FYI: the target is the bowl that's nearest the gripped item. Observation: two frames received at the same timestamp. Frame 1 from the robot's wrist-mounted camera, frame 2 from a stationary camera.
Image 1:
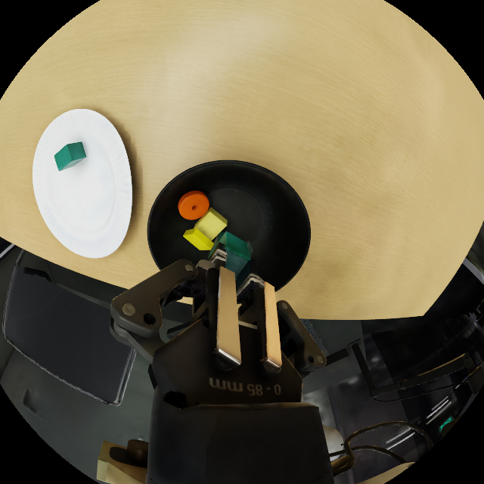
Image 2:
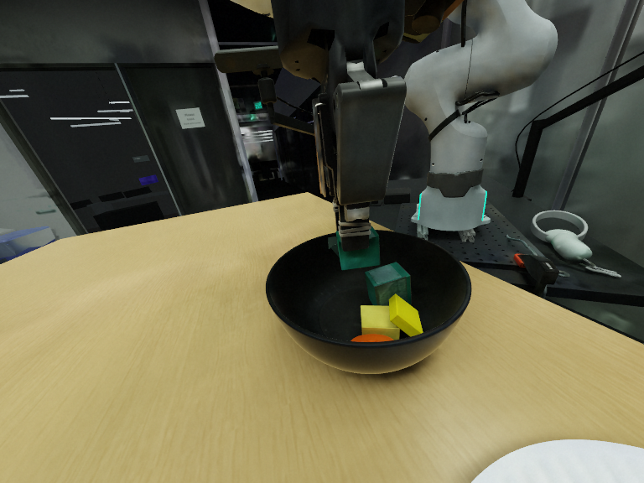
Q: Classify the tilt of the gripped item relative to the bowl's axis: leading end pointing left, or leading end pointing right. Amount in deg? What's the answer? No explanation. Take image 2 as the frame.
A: right, 2°
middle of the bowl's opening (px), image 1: (228, 248)
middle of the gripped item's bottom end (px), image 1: (228, 249)
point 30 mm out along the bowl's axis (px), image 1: (228, 266)
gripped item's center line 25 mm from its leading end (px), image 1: (228, 264)
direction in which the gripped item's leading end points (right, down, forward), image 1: [-0.08, -0.50, 0.86]
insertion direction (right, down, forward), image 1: [-0.04, -0.51, 0.86]
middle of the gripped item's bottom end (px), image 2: (357, 261)
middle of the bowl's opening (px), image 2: (358, 263)
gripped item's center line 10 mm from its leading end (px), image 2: (356, 251)
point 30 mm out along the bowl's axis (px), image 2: (356, 234)
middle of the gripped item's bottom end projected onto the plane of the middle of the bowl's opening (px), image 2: (358, 263)
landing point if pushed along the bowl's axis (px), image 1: (228, 247)
